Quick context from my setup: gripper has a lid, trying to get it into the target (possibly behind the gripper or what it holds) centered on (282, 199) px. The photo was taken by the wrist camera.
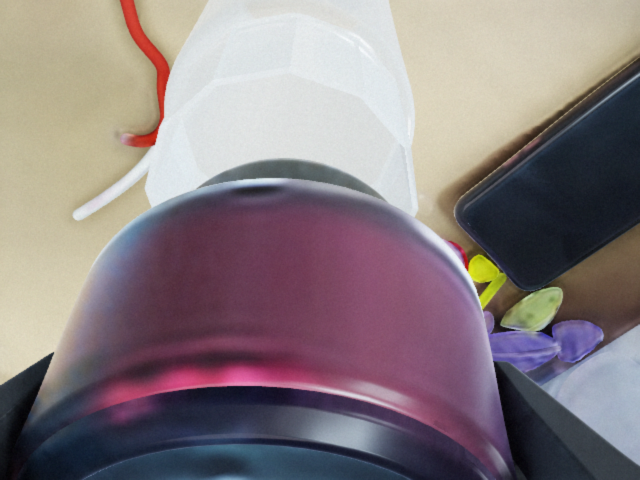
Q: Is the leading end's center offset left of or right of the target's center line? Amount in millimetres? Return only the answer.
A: right, 2.9 mm

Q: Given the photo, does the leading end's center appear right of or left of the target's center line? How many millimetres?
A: right, 2.9 mm

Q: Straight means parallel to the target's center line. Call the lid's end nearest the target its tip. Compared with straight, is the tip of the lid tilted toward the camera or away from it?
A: The tip is tilted 5° toward the camera.

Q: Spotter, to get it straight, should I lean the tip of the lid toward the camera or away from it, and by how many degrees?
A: Away from the camera, 5°
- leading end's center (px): (290, 249)
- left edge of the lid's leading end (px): (176, 238)
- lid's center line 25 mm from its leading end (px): (282, 340)
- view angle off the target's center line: 31 deg
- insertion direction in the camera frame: [0.01, -0.56, 0.83]
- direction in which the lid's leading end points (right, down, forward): [0.02, -0.63, 0.78]
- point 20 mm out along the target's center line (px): (276, 249)
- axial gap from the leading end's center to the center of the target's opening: 19.5 mm
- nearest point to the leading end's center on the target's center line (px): (276, 248)
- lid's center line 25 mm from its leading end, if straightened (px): (284, 332)
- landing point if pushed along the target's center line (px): (294, 200)
